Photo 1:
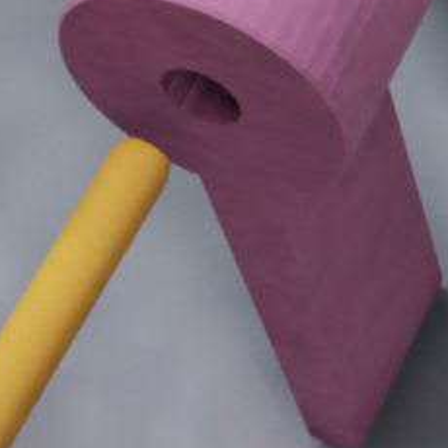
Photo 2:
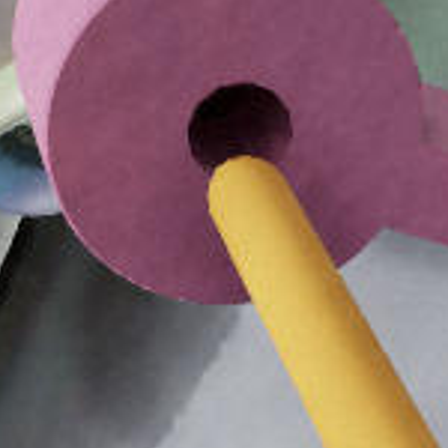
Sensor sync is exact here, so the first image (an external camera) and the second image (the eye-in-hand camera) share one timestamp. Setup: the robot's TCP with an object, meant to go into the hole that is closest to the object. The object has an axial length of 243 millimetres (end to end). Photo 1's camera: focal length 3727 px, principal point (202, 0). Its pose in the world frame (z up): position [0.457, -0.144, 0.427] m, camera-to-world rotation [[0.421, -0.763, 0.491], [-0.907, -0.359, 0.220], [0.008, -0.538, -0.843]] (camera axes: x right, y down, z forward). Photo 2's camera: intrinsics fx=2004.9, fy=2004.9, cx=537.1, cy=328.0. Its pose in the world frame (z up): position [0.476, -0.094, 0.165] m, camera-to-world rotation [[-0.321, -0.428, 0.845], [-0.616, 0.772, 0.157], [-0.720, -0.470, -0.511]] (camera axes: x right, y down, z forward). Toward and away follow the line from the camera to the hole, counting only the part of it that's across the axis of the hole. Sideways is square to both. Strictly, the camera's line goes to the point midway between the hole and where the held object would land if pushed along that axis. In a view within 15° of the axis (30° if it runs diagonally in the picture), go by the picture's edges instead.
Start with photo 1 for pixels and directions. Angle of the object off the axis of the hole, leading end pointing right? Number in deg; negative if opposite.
2

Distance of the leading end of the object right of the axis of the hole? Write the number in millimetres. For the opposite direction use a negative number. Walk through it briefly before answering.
Leading end at (148, 152), hole at (200, 96)
Gap along the axis ≈ 8.4 mm
Pushed straight in, it lands at (183, 87)
Its miss has a component of 19.9 px left
Scale that way ≈ 9.92 px/mm
Offset = 19.9 / 9.92 = 2.0 mm
Answer: -2.0

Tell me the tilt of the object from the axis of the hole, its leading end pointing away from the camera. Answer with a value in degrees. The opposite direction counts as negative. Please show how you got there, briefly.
Leading end at (148, 152)
20 mm back along its center line: (47, 319)
If it were straight, that would be at (59, 313)
The difference has a component of 13.8 px farther from the camera
At about 4.2 px/mm, that's 13.8 / 4.2 = 3.3 mm
Its tail end leans asin(3.3 / 20) = 9° that way, so its leading end points closer to the camera
Answer: -9

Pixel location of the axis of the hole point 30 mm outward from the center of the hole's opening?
(70, 337)

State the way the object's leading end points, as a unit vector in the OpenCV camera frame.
[0.49, -0.80, 0.34]

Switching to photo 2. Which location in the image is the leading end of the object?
(241, 183)

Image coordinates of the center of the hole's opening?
(240, 133)

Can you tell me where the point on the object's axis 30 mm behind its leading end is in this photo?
(355, 397)

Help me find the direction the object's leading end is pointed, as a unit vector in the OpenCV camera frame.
[-0.38, -0.55, 0.74]

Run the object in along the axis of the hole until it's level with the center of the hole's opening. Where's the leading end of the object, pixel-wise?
(221, 147)
